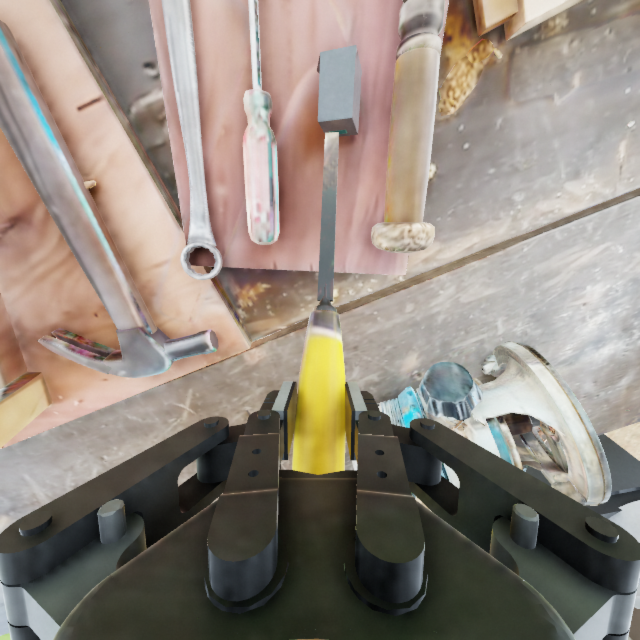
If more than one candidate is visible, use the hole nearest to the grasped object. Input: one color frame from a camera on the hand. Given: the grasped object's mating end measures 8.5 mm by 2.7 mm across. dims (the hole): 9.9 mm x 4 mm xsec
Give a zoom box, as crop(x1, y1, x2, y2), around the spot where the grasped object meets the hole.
crop(280, 100, 380, 200)
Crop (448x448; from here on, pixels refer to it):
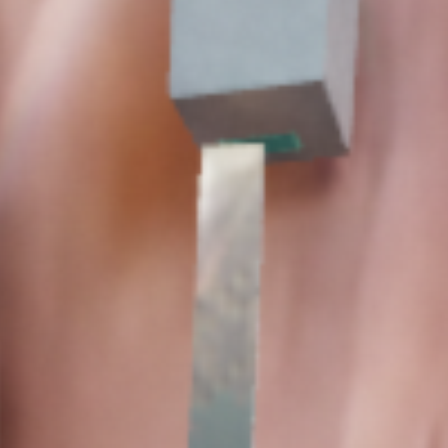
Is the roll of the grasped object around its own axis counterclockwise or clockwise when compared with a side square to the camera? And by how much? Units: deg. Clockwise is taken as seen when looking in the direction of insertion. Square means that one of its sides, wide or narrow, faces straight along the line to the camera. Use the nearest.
Hard to tell from this view: somewhere between 10° clockwise and 24° counterclockwise. I'd look again from closer, or from another side.
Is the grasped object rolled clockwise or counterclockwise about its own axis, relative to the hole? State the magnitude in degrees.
Unclear from this view: somewhere between 28° clockwise and 7° counterclockwise. A closer look or another angle would help.
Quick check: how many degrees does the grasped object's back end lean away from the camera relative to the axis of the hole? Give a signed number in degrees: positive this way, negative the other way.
-19
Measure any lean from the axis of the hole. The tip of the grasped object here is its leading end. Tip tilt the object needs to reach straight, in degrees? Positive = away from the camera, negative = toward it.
-19°
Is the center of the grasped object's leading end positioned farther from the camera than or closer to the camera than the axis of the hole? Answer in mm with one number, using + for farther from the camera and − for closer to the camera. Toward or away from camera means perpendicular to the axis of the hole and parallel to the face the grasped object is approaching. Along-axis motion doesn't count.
-7.9
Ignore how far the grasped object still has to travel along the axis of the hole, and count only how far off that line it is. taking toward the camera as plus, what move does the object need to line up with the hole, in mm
-7.9 mm
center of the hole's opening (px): (260, 145)
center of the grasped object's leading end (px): (233, 147)
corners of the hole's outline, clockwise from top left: (224, 141), (291, 134), (297, 148), (231, 155)
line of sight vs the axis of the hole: 65°
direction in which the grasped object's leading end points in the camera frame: [0.04, -0.98, 0.18]
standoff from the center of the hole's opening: 4.1 mm
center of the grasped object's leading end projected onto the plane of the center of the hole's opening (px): (234, 114)
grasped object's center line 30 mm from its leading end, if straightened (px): (223, 374)
